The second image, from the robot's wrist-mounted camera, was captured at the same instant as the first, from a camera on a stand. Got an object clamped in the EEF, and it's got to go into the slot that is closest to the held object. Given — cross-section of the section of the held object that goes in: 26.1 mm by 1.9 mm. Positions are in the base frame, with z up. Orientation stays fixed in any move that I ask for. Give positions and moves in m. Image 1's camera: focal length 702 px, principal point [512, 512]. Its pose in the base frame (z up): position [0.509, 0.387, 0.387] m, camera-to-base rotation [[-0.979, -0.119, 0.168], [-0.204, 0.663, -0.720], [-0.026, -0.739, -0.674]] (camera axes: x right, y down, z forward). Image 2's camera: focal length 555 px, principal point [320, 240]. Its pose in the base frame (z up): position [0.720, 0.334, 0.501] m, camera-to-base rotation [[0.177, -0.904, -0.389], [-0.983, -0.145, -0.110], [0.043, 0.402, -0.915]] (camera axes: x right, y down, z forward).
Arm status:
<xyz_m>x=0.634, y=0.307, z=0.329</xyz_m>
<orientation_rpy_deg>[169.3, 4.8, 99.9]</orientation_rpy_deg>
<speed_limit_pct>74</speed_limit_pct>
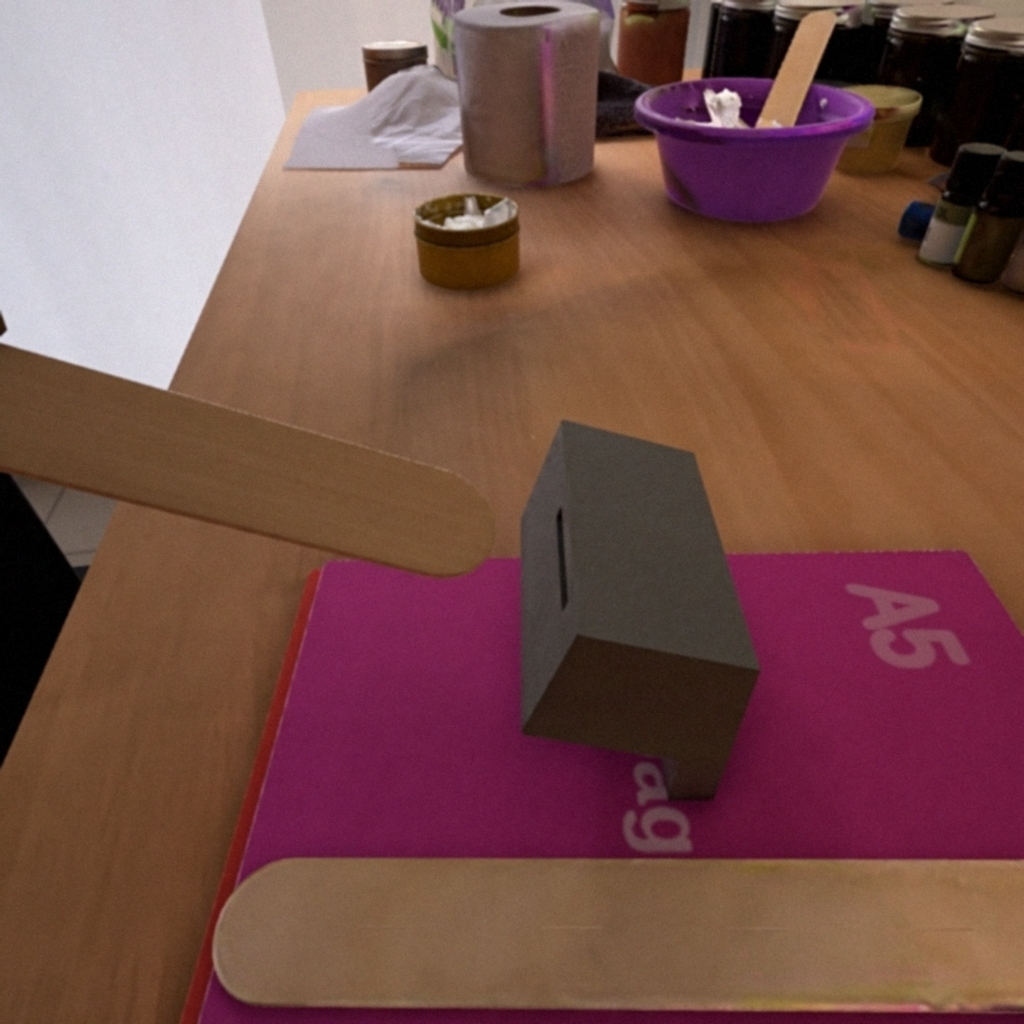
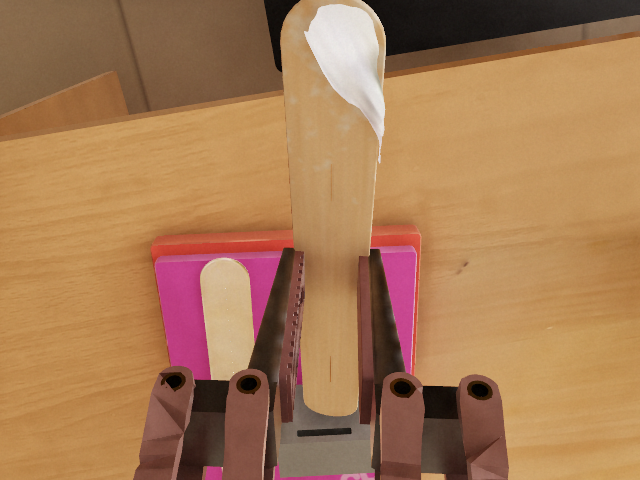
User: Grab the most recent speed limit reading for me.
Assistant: 74%

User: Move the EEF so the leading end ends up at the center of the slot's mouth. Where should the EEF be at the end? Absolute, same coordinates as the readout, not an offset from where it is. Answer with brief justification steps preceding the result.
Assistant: Now at x=0.634, y=0.307, z=0.329
Move by x=-0.014, y=0.000, z=-0.003
x: 0.634 - 0.014 = 0.620
y: 0.307 + 0.000 = 0.307
z: 0.329 - 0.003 = 0.326
Answer: x=0.620, y=0.307, z=0.326

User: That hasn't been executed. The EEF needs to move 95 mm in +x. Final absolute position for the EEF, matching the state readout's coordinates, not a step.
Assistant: x=0.729, y=0.307, z=0.329
